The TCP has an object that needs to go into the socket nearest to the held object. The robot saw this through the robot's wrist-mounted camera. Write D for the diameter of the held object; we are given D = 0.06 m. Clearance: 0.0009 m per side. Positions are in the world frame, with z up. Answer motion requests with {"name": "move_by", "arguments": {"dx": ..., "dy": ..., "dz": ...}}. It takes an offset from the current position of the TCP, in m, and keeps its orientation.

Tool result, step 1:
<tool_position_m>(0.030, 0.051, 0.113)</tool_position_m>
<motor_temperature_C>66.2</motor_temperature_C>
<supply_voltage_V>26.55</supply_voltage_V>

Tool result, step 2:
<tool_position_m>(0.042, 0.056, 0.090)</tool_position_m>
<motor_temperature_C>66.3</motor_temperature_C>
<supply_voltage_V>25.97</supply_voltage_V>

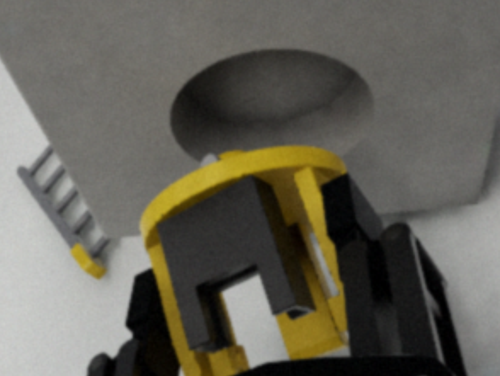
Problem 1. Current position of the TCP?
(0.042, 0.056, 0.090)
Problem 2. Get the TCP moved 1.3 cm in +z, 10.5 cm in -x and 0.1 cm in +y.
{"name": "move_by", "arguments": {"dx": -0.105, "dy": 0.001, "dz": 0.013}}
